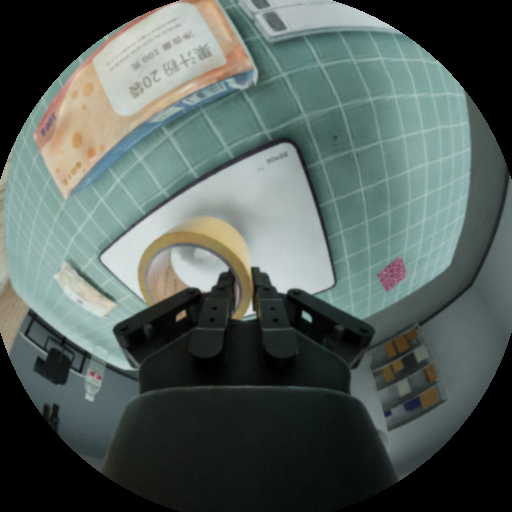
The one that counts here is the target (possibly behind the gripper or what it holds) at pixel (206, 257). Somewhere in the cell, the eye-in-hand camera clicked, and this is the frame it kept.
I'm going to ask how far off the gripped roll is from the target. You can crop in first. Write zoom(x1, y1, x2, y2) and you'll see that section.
zoom(140, 210, 270, 340)
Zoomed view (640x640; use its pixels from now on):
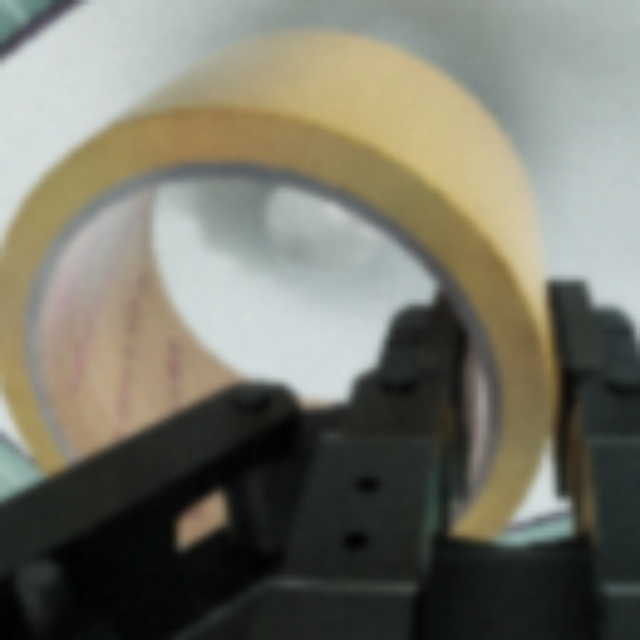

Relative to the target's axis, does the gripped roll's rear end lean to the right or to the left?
left

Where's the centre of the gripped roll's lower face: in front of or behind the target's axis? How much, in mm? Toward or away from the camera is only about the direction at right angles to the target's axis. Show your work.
Leading end at [317, 252], target at [325, 231]
Gap along the axis ≈ 14.4 mm
Pushed straight on, it lands at [327, 210]
Its miss has a component of 21.1 px toward the viewer
Scale that way ≈ 3.41 px/mm
Offset = 21.1 / 3.41 = 6.2 mm
Answer: in front, 6.2 mm

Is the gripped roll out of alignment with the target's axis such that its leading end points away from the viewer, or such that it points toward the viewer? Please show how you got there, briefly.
If it were straight, the gripped roll would be seen about 42° from end-on
It's seen about 28° from end-on
Its rear end leans 42 - 28 = 14° toward the viewer, so its leading end points away from the viewer
Answer: away
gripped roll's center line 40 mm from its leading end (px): [273, 350]
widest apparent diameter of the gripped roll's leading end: 440 px
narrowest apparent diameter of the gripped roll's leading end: 395 px
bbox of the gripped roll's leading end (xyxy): [111, 28, 542, 436]
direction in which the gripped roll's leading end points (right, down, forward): [-0.06, -0.39, 0.92]
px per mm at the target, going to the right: 4.4
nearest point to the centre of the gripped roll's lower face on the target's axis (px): [315, 274]
